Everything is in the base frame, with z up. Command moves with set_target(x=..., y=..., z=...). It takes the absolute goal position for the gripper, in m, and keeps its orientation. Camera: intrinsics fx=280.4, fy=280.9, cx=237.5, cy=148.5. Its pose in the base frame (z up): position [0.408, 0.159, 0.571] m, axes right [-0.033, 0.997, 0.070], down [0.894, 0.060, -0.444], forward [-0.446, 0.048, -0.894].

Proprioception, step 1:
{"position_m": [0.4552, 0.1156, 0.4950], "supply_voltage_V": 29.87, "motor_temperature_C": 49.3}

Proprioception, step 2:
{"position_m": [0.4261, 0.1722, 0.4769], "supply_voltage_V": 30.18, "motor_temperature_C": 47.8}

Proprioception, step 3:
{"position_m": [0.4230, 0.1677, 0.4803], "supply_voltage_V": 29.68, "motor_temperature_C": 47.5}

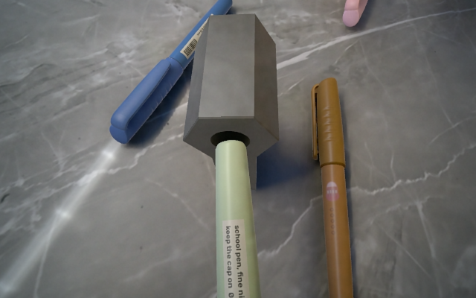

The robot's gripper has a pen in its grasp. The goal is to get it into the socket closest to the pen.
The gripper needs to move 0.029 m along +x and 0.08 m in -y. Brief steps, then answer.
Now at [0.4230, 0.1677, 0.4803]
Move by [0.0290, -0.0800, 0.0000]
x: 0.4230 + 0.0290 = 0.4520
y: 0.1677 - 0.0800 = 0.0877
z: 0.4803 + 0.0000 = 0.4803
=> set_target(x=0.4520, y=0.0877, z=0.4803)
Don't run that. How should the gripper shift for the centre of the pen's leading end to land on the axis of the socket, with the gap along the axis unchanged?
set_target(x=0.4230, y=0.1678, z=0.4704)
